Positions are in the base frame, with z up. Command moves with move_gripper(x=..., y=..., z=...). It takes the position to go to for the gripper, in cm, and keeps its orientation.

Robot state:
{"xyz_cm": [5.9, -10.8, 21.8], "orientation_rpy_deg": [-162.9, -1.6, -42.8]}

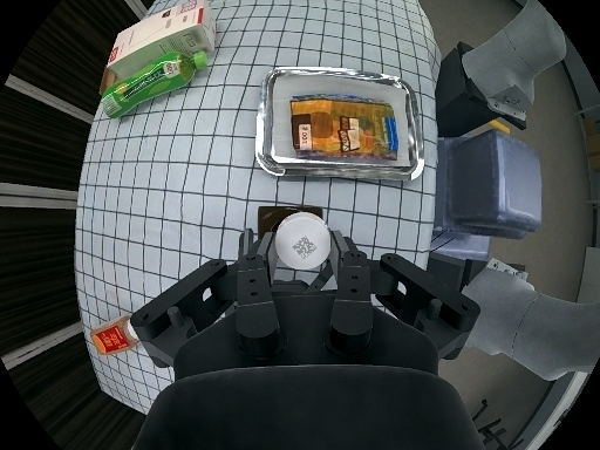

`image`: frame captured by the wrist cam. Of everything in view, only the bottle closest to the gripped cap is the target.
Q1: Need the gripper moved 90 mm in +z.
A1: move_gripper(x=5.9, y=-10.8, z=30.8)
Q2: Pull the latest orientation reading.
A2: [-162.9, -1.6, -42.8]
